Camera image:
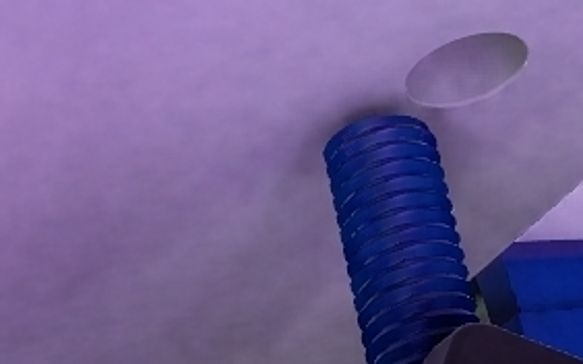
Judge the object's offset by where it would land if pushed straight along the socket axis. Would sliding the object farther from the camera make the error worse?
Yes
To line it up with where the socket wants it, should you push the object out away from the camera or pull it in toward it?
Pull in
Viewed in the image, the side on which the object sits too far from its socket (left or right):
Left
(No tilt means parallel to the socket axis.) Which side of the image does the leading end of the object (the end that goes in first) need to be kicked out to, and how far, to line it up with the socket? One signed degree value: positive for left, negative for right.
3°
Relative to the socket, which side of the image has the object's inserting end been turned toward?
Right
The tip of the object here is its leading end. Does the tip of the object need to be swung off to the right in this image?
No.
